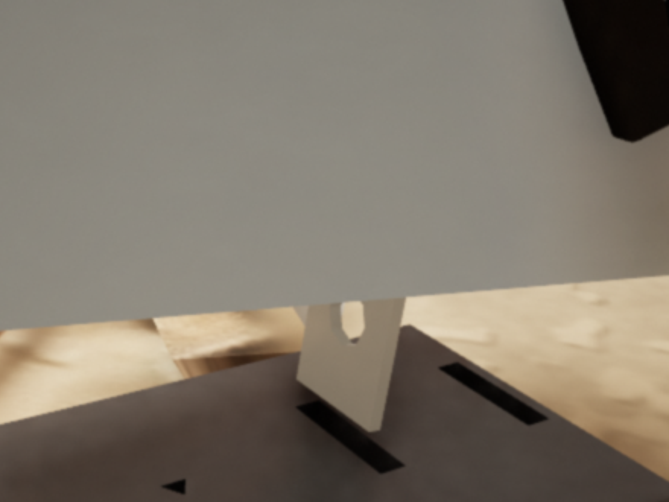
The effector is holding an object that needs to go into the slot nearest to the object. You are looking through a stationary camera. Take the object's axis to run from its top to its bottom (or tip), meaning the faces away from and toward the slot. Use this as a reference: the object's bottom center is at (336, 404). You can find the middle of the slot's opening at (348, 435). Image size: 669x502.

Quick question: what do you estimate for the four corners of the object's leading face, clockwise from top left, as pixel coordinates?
(296, 380), (306, 378), (380, 430), (368, 432)

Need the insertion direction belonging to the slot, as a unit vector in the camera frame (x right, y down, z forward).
[-0.06, 0.90, 0.42]

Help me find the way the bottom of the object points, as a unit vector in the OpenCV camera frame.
[-0.15, 0.93, 0.34]

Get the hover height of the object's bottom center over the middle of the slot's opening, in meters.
0.0017

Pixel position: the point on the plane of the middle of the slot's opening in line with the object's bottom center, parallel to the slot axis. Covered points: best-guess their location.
(335, 412)

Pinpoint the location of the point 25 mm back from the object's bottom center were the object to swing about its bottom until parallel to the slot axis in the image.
(346, 282)

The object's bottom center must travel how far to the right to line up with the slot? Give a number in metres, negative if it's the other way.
0.0026

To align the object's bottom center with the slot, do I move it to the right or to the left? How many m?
0.0026 m right

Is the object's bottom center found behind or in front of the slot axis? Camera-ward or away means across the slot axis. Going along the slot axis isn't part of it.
behind

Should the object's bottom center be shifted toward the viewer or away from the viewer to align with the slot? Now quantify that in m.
0.0082 m toward

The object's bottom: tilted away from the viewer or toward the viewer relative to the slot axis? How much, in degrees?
5.6° toward
